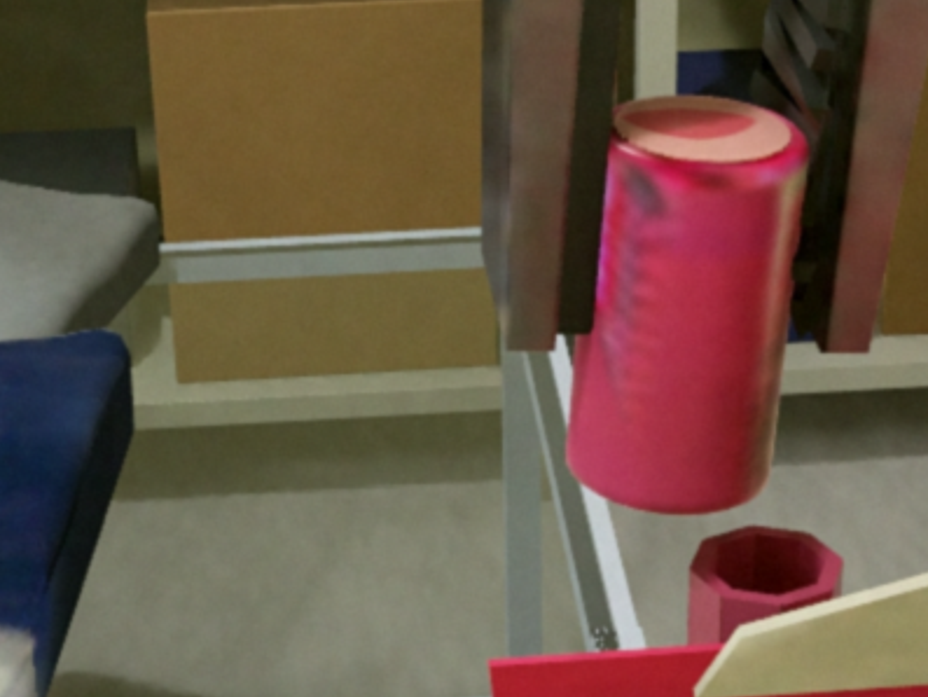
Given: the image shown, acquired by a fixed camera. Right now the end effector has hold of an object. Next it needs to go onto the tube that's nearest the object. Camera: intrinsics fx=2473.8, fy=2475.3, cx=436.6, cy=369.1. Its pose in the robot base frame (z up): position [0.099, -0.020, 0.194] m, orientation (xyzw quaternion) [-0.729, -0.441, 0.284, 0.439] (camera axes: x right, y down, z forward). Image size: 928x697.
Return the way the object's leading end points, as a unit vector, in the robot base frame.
[-0.03, -0.07, -1.00]

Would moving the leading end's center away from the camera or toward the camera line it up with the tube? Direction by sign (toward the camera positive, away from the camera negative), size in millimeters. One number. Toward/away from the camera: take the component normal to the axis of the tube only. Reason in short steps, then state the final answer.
Leading end at (667, 467), tube at (765, 564)
Gap along the axis ≈ 7.7 mm
Pushed straight on, it lands at (665, 547)
Its miss has a component of 12.7 px away from the camera
Scale that way ≈ 6.18 px/mm
Offset = 12.7 / 6.18 = 2.1 mm
Final answer: 2.1

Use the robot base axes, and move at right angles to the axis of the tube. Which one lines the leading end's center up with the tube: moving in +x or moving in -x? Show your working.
Move right ≈ 8.4 mm, along [0.55, 0.84, 0.00]
Move away from the camera ≈ -2.1 mm, along [-0.84, 0.55, 0.00]
x: 8.4 × 0.55 + -2.1 × -0.84 = 6.4 mm
Final answer: +x

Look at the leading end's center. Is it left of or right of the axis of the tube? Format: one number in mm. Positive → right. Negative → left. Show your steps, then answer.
Leading end at (667, 467), tube at (765, 564)
Gap along the axis ≈ 7.7 mm
Pushed straight on, it lands at (665, 547)
Its miss has a component of 100.7 px left
Scale that way ≈ 11.96 px/mm
Offset = 100.7 / 11.96 = 8.4 mm
Final answer: -8.4

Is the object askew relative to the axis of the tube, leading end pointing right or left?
left

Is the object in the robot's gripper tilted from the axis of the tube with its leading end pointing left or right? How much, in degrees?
left, 4°

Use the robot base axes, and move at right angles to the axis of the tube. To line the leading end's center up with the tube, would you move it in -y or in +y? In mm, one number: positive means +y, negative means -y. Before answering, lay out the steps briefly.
Move right ≈ 8.4 mm, along [0.55, 0.84, 0.00]
Move away from the camera ≈ -2.1 mm, along [-0.84, 0.55, 0.00]
y: 8.4 × 0.84 + -2.1 × 0.55 = 5.9 mm
Final answer: 5.9
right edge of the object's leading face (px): (769, 477)
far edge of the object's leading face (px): (670, 421)
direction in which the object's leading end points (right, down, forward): [-0.05, 0.89, 0.44]
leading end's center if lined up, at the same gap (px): (769, 483)
